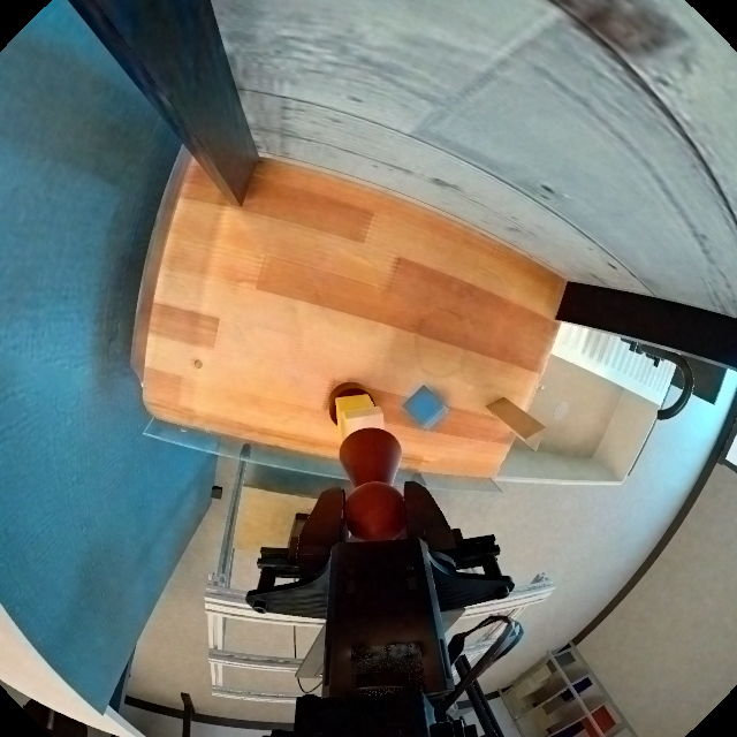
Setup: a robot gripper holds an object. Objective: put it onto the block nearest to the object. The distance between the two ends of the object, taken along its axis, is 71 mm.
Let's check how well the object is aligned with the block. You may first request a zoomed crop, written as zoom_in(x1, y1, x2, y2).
zoom_in(270, 370, 500, 600)
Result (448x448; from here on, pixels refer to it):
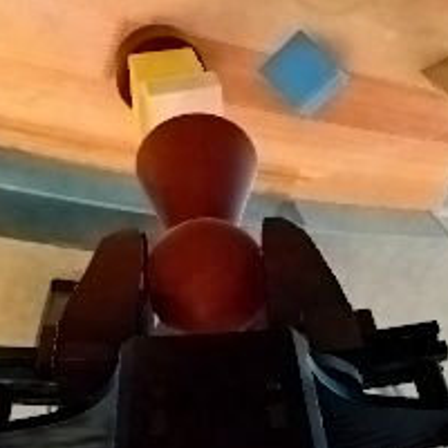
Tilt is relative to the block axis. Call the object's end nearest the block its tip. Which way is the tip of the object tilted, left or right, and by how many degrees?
Right, 9 degrees
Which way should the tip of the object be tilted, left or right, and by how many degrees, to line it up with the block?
Left, 9 degrees
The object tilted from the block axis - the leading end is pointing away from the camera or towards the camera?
away
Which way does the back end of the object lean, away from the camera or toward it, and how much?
Toward the camera, 4 degrees.
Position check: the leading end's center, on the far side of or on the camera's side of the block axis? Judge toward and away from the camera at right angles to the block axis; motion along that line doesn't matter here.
camera's side
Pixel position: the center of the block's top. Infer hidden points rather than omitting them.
(188, 123)
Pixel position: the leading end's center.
(196, 164)
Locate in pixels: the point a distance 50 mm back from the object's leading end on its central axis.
(204, 265)
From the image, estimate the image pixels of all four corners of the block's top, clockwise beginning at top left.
(147, 96), (222, 84), (225, 148), (155, 159)
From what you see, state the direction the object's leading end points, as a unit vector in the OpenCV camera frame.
[-0.03, -0.30, 0.95]
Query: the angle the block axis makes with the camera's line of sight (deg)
31°
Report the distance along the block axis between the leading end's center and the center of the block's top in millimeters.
42.4 mm
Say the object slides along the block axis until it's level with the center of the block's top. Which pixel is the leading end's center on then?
(173, 104)
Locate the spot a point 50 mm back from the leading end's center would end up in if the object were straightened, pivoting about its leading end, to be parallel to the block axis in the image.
(236, 264)
